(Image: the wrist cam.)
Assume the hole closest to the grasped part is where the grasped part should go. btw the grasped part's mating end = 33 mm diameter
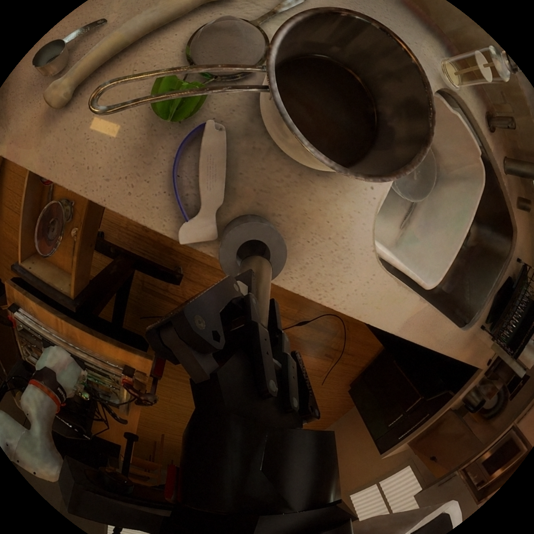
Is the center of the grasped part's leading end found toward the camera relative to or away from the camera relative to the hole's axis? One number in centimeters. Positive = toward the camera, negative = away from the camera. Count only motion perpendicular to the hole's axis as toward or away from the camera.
-0.7

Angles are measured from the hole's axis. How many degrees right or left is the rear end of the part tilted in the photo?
16° left.
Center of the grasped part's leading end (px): (256, 267)
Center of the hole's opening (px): (253, 256)
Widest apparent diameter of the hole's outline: 35 px
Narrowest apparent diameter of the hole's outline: 32 px
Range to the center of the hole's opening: 23.3 cm
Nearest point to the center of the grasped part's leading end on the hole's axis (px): (255, 261)
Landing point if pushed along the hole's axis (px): (254, 262)
